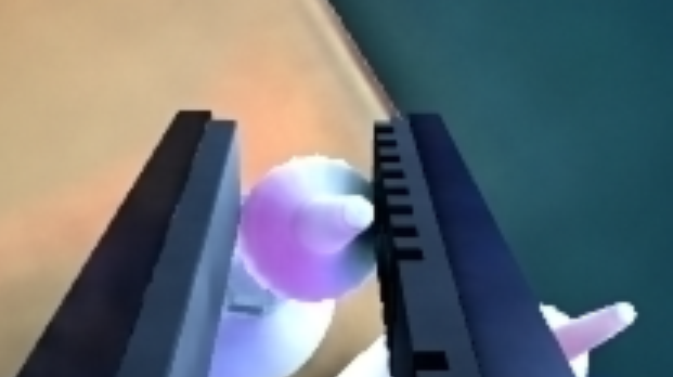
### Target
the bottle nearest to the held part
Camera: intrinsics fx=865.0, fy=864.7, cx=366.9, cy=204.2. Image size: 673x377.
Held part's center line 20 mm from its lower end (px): (327, 222)
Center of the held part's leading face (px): (304, 232)
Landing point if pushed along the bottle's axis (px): (283, 277)
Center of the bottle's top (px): (252, 265)

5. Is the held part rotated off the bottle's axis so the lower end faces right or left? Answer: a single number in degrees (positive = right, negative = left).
0
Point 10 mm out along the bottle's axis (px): (257, 248)
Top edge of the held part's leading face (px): (307, 164)

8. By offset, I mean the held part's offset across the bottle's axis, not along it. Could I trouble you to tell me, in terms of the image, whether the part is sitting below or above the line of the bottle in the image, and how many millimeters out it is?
Below, 1.5 mm

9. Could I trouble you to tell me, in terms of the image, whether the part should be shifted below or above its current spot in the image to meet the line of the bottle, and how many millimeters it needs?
Above, 1.5 mm

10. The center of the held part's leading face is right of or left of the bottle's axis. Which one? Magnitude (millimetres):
4.6 mm right

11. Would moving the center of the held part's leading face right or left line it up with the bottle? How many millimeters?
4.6 mm left

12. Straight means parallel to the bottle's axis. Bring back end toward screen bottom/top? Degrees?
Toward screen top, 13°
